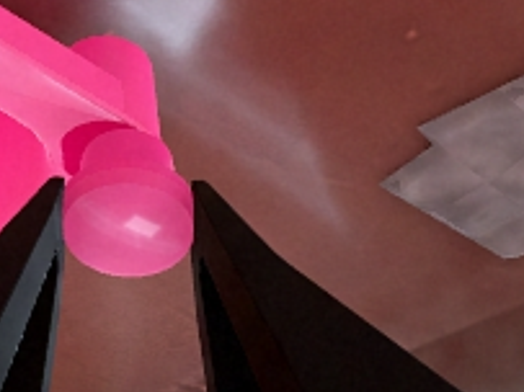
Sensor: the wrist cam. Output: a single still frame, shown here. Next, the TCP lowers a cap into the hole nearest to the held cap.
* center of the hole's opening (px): [105, 155]
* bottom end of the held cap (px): [126, 165]
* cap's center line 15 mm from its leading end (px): [127, 213]
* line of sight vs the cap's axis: 42.2°
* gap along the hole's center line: 2.9 mm
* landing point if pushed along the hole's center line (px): [126, 155]

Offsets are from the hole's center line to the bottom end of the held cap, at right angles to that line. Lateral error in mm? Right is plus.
5.1 mm

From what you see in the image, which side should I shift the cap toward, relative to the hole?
The left

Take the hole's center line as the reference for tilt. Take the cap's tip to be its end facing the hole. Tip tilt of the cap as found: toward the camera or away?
As found, the tip is tilted 7.4° away from the camera.

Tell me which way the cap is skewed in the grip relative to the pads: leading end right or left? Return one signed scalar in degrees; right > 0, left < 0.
-0.2
